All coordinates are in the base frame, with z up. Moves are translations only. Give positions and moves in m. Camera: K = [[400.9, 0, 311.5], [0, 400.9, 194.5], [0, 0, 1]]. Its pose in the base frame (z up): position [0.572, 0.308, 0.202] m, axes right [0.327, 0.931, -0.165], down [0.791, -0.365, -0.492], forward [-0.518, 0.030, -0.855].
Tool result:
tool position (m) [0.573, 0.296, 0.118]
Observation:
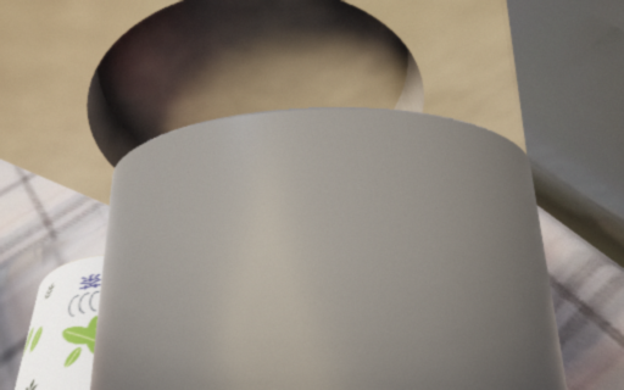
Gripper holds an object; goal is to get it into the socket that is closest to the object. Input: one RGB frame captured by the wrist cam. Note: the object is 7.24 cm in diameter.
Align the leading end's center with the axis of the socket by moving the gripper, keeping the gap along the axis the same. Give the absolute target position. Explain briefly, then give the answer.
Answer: Now at [0.573, 0.296, 0.118]
Move by [-0.002, -0.010, -0.004]
x: 0.573 - 0.002 = 0.571
y: 0.296 - 0.010 = 0.286
z: 0.118 - 0.004 = 0.114
Final answer: [0.571, 0.286, 0.114]
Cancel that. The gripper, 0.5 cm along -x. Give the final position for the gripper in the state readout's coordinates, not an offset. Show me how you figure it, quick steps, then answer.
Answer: Now at [0.573, 0.296, 0.118]
Move by [-0.005, 0.000, 0.000]
x: 0.573 - 0.005 = 0.568
y: 0.296 + 0.000 = 0.296
z: 0.118 + 0.000 = 0.118
Final answer: [0.568, 0.296, 0.118]
